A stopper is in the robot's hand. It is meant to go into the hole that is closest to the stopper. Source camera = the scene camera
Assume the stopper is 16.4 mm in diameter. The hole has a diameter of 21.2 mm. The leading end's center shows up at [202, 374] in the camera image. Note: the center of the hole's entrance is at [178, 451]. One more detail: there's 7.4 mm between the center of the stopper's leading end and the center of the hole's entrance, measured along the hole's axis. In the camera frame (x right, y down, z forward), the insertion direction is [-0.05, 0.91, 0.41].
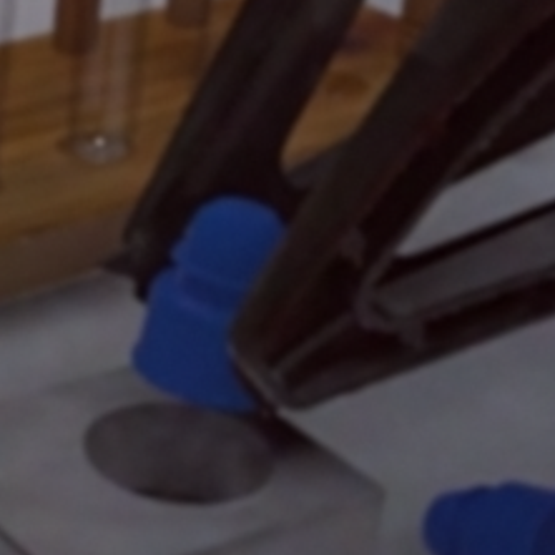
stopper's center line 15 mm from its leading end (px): [234, 252]
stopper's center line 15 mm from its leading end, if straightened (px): [217, 254]

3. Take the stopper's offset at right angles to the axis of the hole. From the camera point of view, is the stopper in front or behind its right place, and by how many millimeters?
Behind, 4.9 mm

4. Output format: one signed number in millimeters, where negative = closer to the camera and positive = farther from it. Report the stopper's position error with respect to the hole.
4.9
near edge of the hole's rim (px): [171, 503]

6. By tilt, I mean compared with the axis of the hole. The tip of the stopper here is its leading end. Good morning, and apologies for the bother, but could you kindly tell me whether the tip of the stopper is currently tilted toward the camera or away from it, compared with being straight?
Toward

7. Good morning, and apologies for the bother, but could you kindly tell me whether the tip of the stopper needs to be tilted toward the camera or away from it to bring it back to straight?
Away
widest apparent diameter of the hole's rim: 193 px
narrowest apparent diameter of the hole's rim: 100 px
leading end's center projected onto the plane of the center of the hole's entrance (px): [194, 431]
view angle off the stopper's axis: 65.7 degrees
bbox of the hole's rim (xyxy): [82, 402, 274, 505]
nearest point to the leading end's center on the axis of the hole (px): [185, 394]

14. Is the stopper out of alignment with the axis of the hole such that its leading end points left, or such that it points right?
left

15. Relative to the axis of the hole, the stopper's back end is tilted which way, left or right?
right
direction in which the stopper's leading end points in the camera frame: [-0.18, 0.92, 0.35]
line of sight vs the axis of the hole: 58.5 degrees
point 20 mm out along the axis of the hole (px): [198, 292]
